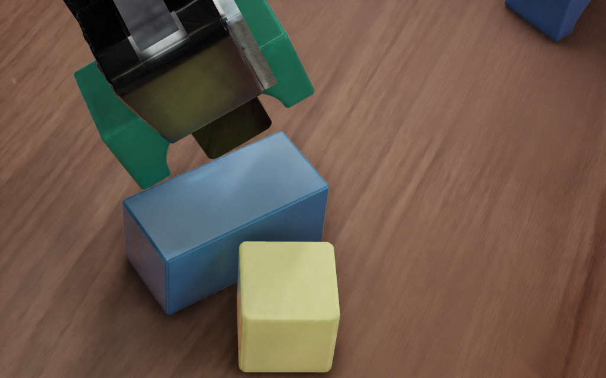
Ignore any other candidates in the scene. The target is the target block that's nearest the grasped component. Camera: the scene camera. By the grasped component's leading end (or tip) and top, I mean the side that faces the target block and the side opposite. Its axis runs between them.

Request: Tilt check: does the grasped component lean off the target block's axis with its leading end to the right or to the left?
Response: Right
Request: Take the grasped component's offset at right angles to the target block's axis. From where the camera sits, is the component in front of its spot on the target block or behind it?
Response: behind
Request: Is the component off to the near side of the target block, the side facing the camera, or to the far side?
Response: far
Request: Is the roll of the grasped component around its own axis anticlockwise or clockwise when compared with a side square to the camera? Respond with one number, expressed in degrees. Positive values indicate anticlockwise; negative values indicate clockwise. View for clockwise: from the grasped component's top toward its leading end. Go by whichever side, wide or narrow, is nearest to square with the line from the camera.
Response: -3
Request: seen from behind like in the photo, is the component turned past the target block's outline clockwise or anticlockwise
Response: clockwise
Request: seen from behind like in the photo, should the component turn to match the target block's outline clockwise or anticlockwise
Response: anticlockwise
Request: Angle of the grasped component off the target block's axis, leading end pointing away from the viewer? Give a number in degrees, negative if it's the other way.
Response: 9
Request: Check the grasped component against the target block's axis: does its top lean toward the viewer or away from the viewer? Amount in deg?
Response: Toward, 9 degrees
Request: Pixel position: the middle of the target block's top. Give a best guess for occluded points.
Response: (227, 192)
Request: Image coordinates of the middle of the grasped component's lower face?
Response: (212, 110)
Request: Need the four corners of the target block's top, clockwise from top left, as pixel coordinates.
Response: (119, 199), (282, 128), (332, 186), (166, 264)
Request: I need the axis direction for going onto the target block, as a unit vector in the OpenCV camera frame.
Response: [-0.07, 0.64, 0.76]
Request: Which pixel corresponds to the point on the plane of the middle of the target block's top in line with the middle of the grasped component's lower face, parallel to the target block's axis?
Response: (211, 161)
